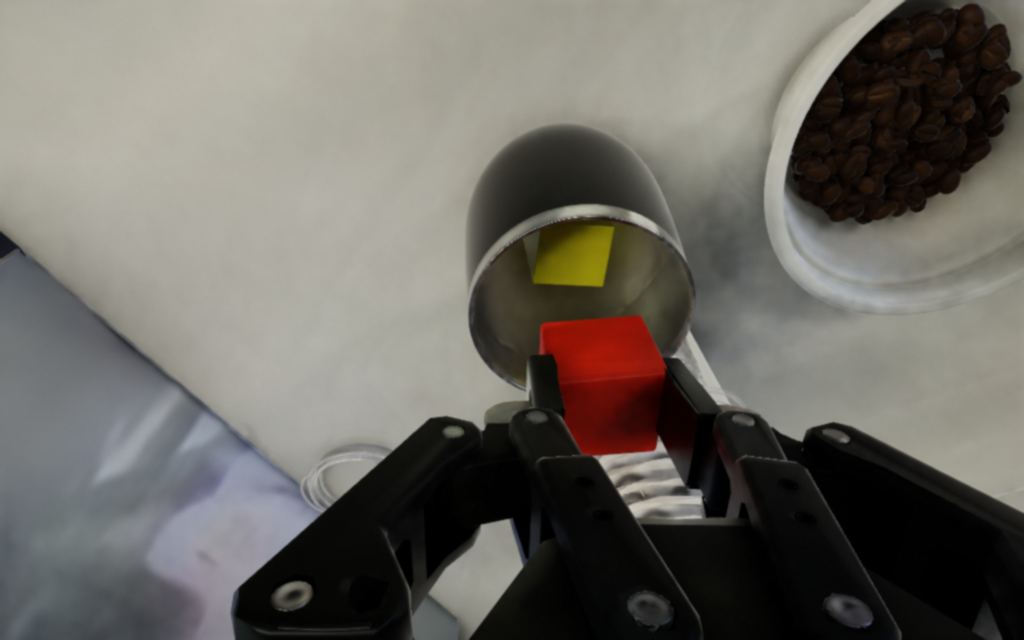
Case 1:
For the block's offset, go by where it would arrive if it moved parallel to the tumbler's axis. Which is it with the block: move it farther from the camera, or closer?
Move it closer to the camera, 11.6 mm.
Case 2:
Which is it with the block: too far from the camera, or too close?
Too far from the camera, 11.6 mm.
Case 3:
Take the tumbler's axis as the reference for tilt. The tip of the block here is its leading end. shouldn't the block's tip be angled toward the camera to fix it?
yes
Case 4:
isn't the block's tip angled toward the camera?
no
